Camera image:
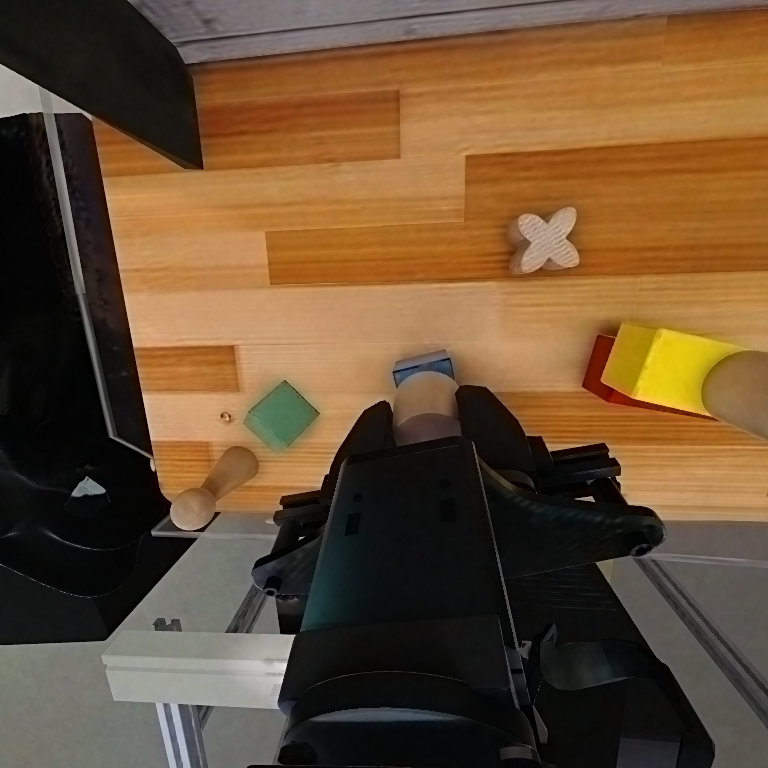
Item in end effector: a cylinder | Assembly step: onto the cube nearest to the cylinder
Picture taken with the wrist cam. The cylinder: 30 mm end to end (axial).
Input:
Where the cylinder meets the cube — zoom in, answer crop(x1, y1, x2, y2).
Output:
crop(330, 300, 510, 480)
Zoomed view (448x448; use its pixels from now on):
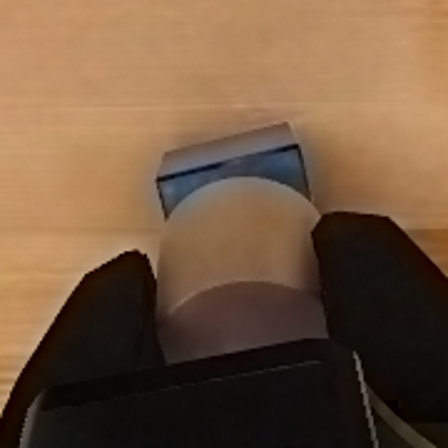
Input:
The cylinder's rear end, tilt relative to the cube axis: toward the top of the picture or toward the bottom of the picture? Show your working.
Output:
Leading end at [243, 250]
20 mm back along its center line: [248, 319]
If it were straight, that would be at [246, 287]
The difference has a component of 33.6 px toward the bottom of the picture
At about 6.2 px/mm, that's 33.6 / 6.2 = 5.4 mm
Its rear end leans asin(5.4 / 20) = 16° that way, so its leading end points toward the top of the picture
Answer: Down
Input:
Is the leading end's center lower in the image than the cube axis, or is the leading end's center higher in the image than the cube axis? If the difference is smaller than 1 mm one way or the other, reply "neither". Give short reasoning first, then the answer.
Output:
Leading end at [243, 250], cube at [243, 234]
Gap along the axis ≈ 23.4 mm
Pushed straight on, it lands at [241, 216]
Its miss has a component of 17.6 px toward the top of the picture
Scale that way ≈ 4.9 px/mm
Offset = 17.6 / 4.9 = 3.6 mm
Answer: Higher
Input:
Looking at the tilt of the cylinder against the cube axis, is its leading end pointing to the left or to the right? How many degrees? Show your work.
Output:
Leading end at [243, 250]
20 mm back along its center line: [248, 319]
If it were straight, that would be at [246, 287]
The difference has a component of 3.0 px to the right
At about 6.6 px/mm, that's 3.0 / 6.6 = 0.5 mm
Its rear end leans asin(0.5 / 20) = 1° that way, so its leading end points to the left
Answer: 1° left
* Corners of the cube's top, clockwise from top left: [152, 178], [299, 141], [334, 289], [190, 320]
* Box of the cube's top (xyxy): [152, 141, 334, 320]
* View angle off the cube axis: 15°
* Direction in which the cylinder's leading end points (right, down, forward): [0.07, -0.49, 0.87]
